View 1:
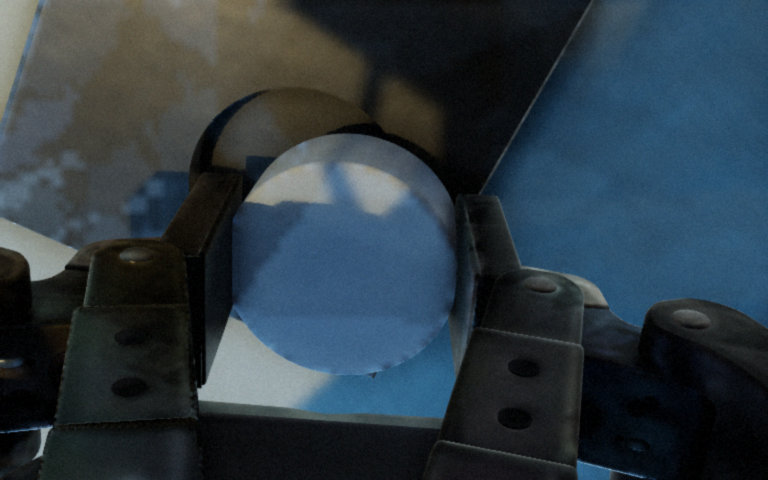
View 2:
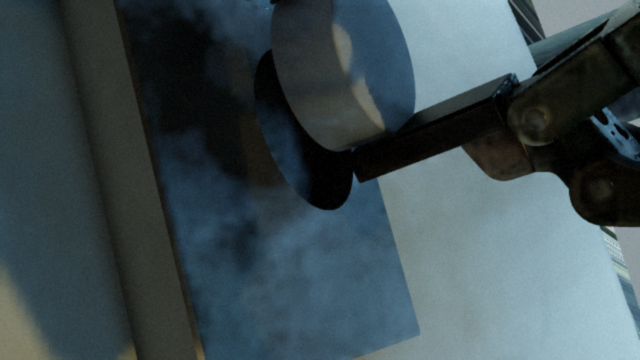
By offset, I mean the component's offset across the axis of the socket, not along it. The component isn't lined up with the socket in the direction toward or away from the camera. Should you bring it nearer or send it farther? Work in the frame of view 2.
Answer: Nearer

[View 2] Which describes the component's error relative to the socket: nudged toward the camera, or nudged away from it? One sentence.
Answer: It's nudged away from the camera.

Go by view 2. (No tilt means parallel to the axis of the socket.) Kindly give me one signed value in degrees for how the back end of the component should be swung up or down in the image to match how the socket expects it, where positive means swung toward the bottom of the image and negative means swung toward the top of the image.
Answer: -4°

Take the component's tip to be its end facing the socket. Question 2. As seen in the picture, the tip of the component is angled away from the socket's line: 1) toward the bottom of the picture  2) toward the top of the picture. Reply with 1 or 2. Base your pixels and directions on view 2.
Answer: 2

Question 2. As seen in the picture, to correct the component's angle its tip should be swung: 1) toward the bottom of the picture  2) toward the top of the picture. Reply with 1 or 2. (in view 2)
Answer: 1

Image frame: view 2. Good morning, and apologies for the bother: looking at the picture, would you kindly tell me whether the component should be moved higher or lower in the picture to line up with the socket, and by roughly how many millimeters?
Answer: Lower, by 11.3 mm

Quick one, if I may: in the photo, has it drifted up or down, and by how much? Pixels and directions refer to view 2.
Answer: Up, 11.3 mm
